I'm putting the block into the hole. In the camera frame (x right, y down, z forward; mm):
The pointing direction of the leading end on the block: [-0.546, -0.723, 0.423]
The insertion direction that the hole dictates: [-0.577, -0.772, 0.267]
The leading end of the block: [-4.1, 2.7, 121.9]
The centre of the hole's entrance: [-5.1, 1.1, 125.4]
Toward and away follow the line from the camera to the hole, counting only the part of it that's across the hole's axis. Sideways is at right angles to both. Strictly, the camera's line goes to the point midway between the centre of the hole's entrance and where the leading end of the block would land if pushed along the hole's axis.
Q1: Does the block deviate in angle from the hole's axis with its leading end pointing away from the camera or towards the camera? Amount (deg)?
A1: away, 10 degrees

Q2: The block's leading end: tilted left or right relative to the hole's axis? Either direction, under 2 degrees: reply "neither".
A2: neither

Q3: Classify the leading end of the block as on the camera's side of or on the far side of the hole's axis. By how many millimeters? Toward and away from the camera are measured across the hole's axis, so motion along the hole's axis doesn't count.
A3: camera's side, 2.9 mm
